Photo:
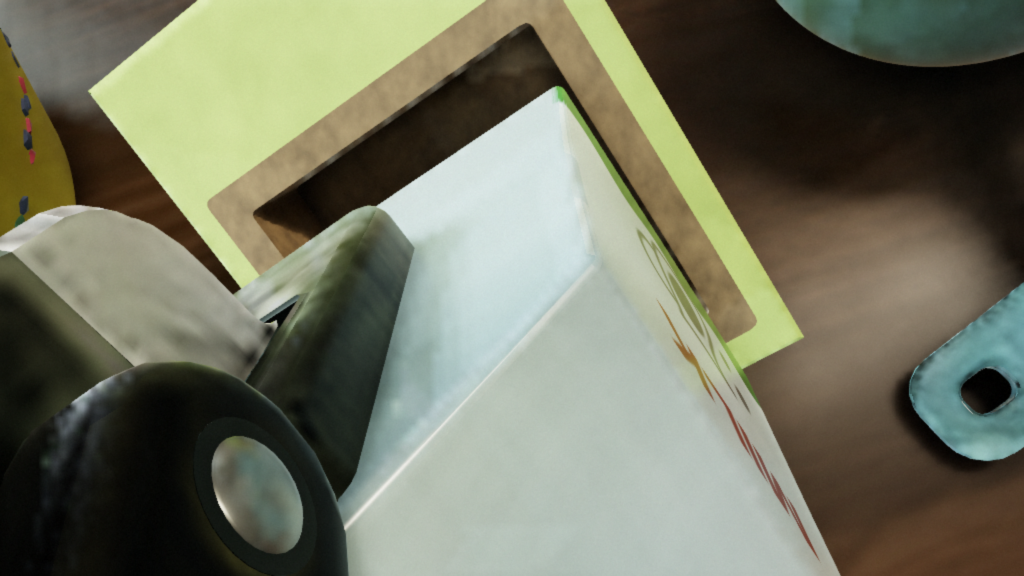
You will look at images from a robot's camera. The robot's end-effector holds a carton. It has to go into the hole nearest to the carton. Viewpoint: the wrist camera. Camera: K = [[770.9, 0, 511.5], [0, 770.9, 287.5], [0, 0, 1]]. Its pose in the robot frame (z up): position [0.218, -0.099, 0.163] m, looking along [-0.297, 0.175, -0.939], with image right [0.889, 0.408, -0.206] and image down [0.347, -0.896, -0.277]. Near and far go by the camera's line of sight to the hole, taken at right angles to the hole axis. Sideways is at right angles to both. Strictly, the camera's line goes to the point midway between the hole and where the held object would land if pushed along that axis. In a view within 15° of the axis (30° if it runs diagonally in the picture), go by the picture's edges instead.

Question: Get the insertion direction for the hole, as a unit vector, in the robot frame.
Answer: [-0.29, 0.50, -0.81]

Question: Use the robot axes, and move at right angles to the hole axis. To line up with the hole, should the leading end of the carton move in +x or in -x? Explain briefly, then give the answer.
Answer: Move right ≈ -7.3 mm, along [0.95, 0.05, -0.31]
Move away from the camera ≈ -2.3 mm, along [-0.12, -0.86, -0.49]
x: -7.3 × 0.95 + -2.3 × -0.12 = -6.7 mm
=> -x

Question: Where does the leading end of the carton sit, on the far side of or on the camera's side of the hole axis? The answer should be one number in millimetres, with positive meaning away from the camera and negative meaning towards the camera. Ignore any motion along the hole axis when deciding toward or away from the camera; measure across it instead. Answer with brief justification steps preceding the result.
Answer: Leading end at (502, 336), hole at (479, 264)
Gap along the axis ≈ 17.8 mm
Pushed straight in, it lands at (516, 293)
Its miss has a component of 13.2 px away from the camera
Scale that way ≈ 5.87 px/mm
Offset = 13.2 / 5.87 = 2.2 mm
=> 2.2

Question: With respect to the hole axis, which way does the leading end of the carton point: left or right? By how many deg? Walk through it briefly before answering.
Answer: Leading end at (502, 336)
30 mm back along its center line: (496, 474)
If it were straight, that would be at (466, 450)
The difference has a component of 37.0 px right
At about 9.69 px/mm, that's 37.0 / 9.69 = 3.8 mm
Its rear end leans asin(3.8 / 30) = 7° that way, so its leading end points left
=> left, 7 deg

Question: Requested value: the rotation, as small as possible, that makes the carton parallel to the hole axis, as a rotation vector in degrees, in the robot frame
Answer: [-4, -6, -3]

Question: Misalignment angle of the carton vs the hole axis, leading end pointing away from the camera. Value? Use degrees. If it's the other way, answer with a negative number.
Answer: -3

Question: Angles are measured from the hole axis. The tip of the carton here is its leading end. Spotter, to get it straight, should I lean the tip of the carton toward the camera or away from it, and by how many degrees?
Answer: Away from the camera, 3°

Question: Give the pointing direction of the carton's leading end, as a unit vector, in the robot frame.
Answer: [-0.41, 0.54, -0.74]
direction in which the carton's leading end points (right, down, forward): [0.01, -0.42, 0.91]
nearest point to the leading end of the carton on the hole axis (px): (459, 303)
